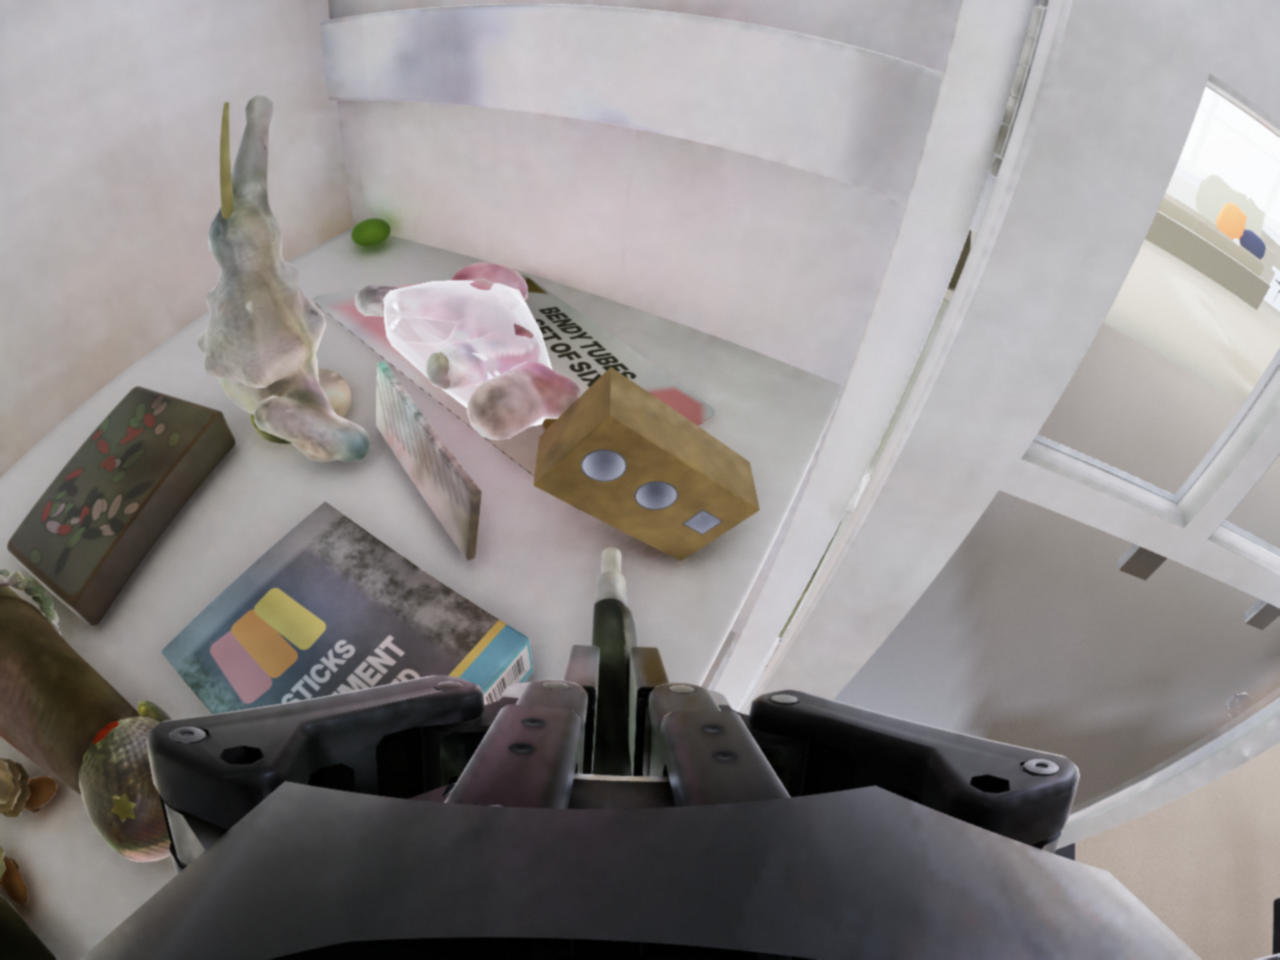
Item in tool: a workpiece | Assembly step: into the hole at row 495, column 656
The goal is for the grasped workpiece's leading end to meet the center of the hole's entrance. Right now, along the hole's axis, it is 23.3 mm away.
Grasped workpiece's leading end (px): (611, 553)
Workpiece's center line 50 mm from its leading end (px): (611, 692)
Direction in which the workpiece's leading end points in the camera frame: [-0.03, -0.64, 0.77]
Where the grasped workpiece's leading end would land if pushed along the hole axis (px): (611, 497)
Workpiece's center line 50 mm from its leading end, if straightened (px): (612, 703)

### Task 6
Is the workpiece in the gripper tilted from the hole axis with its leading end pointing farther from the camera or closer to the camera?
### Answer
Farther

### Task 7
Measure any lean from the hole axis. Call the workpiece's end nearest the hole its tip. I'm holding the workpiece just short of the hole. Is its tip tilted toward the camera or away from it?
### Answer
Away from the camera.

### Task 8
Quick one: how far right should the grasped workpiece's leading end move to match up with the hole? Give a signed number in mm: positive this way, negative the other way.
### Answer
15.1

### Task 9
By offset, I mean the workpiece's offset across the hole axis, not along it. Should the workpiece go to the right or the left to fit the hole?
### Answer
It should go to the right.

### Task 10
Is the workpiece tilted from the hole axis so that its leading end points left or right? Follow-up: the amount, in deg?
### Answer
Left, 0.1°
